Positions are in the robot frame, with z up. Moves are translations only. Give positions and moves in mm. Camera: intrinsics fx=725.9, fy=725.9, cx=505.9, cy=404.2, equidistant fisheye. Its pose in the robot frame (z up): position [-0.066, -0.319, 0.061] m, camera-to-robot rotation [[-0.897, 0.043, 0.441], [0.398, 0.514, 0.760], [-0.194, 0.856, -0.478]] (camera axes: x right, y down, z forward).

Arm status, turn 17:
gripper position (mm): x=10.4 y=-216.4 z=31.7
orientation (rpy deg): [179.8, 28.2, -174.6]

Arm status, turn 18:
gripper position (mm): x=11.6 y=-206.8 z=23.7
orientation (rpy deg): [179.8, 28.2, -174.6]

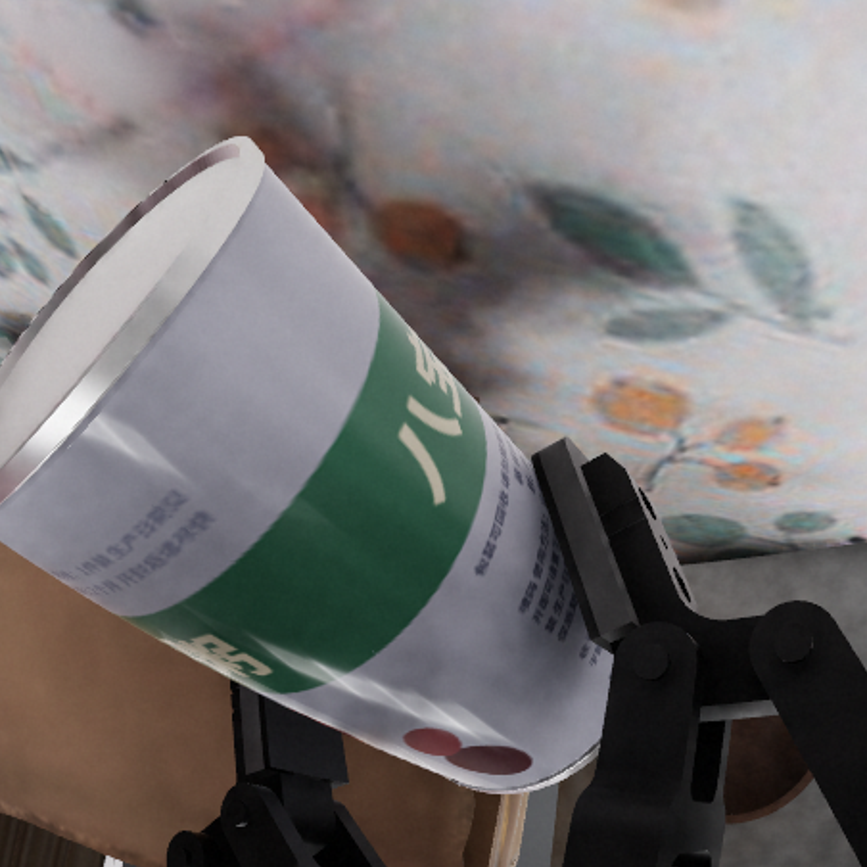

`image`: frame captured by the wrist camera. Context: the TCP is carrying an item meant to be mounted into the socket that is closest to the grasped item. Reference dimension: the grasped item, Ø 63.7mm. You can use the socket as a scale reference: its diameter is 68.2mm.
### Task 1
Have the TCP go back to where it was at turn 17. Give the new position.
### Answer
x=10.4 y=-216.4 z=31.7
